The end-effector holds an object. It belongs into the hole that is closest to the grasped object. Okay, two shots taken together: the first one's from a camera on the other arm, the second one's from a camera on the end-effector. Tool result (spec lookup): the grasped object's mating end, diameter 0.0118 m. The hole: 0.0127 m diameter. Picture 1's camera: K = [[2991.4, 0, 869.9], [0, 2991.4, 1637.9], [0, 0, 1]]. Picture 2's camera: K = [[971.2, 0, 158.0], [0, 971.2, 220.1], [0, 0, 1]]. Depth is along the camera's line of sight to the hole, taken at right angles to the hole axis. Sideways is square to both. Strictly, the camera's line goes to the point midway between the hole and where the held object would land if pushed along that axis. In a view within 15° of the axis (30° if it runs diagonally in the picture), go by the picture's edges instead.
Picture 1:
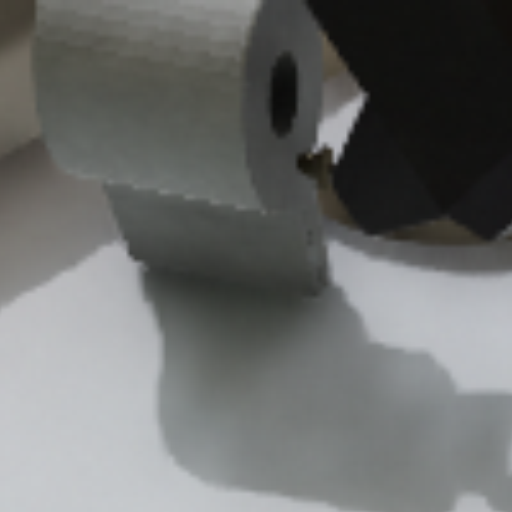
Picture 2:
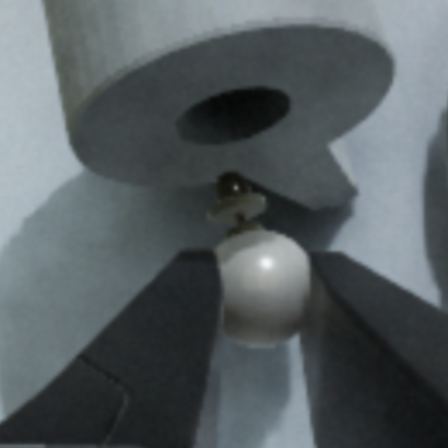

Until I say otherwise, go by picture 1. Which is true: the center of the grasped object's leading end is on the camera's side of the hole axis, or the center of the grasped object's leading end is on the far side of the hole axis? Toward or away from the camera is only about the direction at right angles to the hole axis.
far side

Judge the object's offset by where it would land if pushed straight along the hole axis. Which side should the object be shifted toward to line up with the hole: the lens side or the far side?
the lens side

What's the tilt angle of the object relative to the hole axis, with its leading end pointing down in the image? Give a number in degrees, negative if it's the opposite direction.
-2
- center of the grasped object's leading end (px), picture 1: x=298, y=161
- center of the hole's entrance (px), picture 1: x=284, y=95
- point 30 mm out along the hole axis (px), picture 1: x=459, y=128
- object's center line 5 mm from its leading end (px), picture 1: x=327, y=168
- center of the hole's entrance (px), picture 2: x=233, y=117
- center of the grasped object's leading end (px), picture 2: x=227, y=173
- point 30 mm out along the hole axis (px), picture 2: x=303, y=390
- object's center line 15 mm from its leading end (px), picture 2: x=261, y=297
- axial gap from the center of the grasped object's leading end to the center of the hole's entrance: 2.3 mm
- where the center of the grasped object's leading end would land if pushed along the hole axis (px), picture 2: x=223, y=155
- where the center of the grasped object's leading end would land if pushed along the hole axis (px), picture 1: x=284, y=159
